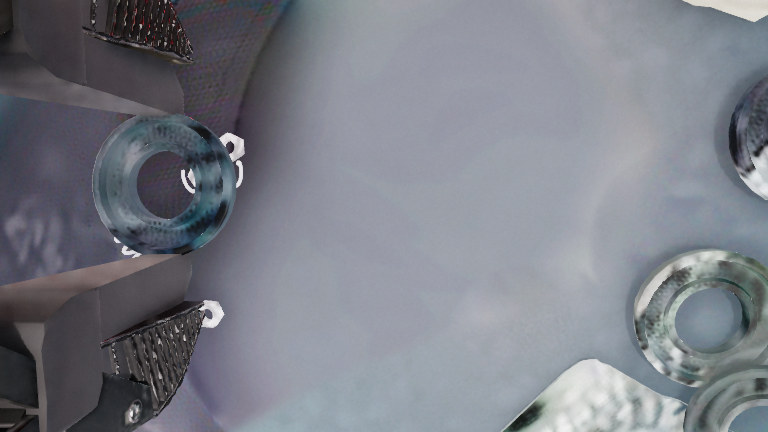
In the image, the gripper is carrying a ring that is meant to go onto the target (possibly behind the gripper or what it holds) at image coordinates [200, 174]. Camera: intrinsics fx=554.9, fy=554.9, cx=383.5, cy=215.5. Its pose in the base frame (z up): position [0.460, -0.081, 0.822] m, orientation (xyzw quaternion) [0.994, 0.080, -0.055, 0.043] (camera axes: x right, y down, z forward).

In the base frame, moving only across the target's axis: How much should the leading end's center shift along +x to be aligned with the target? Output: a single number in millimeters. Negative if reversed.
+7.9
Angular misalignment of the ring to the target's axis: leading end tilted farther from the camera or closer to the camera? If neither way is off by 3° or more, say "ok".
ok
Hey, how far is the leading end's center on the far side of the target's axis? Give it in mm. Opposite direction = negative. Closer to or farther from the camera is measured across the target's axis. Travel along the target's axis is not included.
+8.6
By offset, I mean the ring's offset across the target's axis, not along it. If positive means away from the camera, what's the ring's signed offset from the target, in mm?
+8.6 mm
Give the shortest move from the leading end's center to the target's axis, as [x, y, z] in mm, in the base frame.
[7.9, 4.8, 0.0]
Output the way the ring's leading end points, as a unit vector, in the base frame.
[-0.01, -0.03, -1.00]
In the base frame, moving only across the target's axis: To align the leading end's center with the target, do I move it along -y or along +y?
+y
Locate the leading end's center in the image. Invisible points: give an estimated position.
[169, 185]
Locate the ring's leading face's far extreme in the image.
[102, 186]
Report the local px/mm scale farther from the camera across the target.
2.8
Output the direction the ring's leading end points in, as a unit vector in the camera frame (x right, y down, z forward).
[0.10, -0.05, 0.99]
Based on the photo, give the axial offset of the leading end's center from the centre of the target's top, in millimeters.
6.0 mm
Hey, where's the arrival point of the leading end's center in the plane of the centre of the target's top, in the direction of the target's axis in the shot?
[177, 184]
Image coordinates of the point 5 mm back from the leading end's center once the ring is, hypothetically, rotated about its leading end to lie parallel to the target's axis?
[161, 185]
